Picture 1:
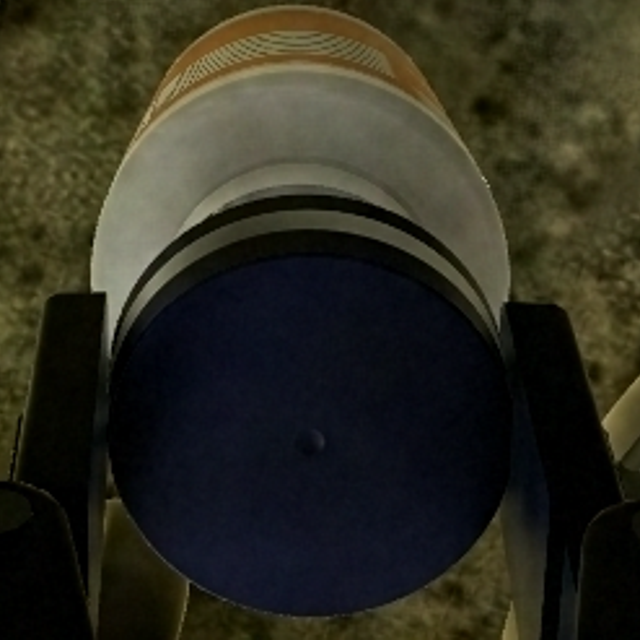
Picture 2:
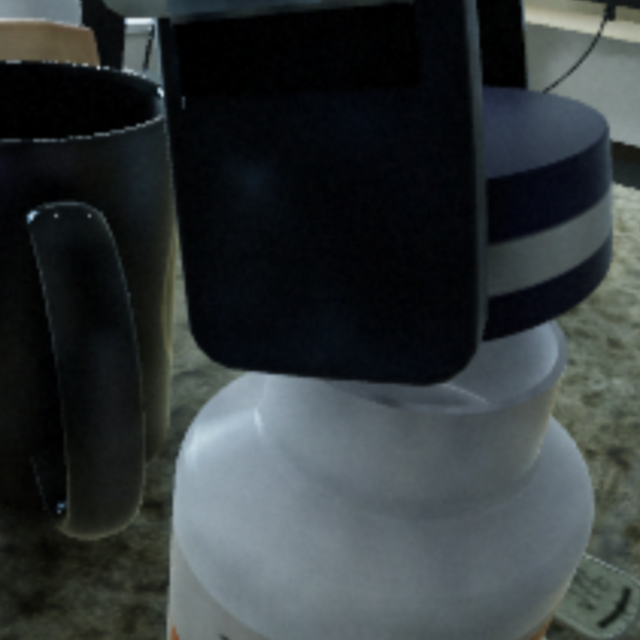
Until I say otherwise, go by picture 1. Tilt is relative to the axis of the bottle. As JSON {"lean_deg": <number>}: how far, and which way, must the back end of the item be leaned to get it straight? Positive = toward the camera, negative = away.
{"lean_deg": 10}
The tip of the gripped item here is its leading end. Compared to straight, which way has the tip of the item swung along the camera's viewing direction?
Toward the camera
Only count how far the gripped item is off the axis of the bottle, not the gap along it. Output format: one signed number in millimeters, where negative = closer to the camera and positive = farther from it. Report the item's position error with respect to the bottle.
2.4
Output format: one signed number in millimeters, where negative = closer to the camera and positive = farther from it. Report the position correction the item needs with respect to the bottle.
-2.4
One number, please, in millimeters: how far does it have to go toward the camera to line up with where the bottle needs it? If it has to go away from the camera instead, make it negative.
+2.4 mm
